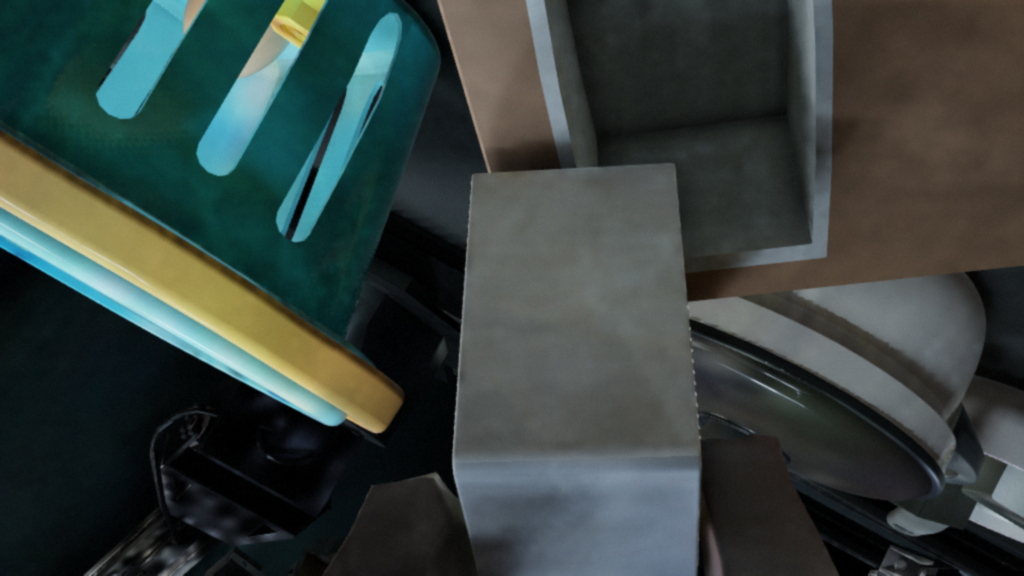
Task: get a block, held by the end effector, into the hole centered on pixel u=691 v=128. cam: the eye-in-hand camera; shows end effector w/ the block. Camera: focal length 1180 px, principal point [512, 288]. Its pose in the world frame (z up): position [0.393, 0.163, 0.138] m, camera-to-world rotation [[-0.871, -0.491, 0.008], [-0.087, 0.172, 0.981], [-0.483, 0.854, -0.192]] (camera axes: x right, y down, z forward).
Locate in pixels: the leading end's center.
[582, 277]
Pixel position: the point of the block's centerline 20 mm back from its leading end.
[584, 420]
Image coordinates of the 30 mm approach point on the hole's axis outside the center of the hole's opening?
[717, 358]
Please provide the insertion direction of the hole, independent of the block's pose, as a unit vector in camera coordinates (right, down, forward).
[0.02, -0.77, 0.64]
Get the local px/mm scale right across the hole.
9.7
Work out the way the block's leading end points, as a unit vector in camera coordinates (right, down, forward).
[0.03, -0.76, 0.65]
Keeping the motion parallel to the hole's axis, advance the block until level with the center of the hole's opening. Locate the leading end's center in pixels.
[581, 260]
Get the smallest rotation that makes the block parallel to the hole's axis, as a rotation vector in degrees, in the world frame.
[0, 0, 0]
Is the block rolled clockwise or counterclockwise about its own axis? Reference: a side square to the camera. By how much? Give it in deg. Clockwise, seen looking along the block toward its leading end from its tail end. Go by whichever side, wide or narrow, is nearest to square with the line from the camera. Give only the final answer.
3 degrees counterclockwise
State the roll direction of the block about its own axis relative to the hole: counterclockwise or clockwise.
clockwise
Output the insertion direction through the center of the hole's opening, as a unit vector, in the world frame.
[0.36, 0.50, -0.79]
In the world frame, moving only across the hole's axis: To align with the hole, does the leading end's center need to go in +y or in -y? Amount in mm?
19 mm -y
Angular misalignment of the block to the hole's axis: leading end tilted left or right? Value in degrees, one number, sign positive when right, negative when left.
0
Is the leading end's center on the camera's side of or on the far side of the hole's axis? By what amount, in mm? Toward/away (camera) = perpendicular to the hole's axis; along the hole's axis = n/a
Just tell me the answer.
20 mm to the far side
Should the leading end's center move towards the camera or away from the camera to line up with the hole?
towards
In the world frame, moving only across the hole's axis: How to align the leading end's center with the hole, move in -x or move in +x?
-x
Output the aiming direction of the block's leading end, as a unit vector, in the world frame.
[0.36, 0.50, -0.79]
